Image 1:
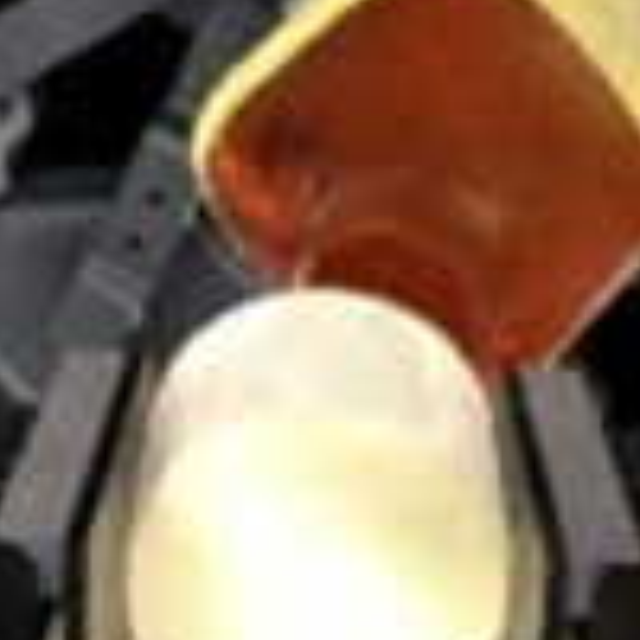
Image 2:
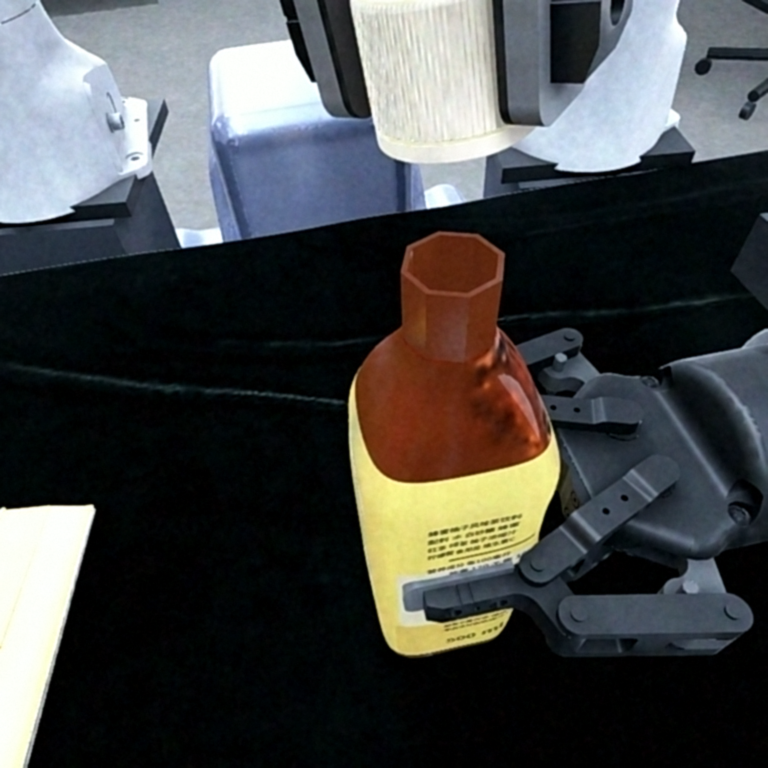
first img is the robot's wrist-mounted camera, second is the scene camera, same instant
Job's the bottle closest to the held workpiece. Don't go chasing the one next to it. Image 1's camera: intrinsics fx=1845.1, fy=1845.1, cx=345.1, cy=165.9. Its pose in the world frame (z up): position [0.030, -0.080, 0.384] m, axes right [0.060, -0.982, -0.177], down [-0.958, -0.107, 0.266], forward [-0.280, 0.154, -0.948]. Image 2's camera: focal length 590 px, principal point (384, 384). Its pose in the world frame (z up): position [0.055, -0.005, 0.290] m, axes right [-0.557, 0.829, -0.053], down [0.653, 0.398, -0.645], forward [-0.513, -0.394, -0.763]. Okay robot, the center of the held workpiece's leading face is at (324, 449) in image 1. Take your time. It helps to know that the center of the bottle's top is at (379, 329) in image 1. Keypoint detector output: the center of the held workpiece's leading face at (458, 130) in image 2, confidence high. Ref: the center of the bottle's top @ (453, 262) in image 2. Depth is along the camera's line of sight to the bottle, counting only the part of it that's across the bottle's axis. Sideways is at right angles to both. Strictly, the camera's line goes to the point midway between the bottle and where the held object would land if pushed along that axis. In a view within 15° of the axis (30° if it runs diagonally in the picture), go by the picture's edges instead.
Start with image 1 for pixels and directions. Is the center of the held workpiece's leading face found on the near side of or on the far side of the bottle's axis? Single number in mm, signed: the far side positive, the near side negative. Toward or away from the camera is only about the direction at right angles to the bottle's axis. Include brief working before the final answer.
Image 1: leading end at (324, 449), bottle at (379, 329)
Image 2: leading end at (458, 130), bottle at (453, 262)
Let g be the gap along the axis, d the offset away from image 1's camera, and s the offset to the right in image 1
s ≈ -0.1 mm
In image 1 it looks 11.7 mm out along the axis: 0.38 g + 0.92 d = 11.7
In image 2 it looks 24.3 mm out along the axis: 0.79 g + 0.42 d + 0.45 s = 24.3
Solving: g = 30.8 mm, d = 0.0 mm
Answer: 0.0
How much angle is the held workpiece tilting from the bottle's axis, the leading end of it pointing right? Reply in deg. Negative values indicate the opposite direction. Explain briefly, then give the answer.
Leading end at (324, 449)
20 mm back along its center line: (320, 557)
If it were straight, that would be at (276, 554)
The difference has a component of 41.5 px right
At about 12.79 px/mm, that's 41.5 / 12.79 = 3.2 mm
Its rear end leans asin(3.2 / 20) = 9° that way, so its leading end points left
Answer: -9
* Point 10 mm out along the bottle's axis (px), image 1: (363, 365)
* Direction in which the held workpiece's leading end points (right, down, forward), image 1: [0.00, -0.28, 0.96]
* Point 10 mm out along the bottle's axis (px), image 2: (454, 224)
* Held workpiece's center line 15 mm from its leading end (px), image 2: (448, 42)
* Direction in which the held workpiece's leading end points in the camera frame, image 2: [0.20, 0.70, 0.69]
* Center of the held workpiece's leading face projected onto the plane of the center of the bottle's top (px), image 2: (452, 262)
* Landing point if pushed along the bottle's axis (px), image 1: (380, 327)
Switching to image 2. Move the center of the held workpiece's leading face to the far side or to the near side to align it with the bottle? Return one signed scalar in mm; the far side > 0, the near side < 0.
+0.2
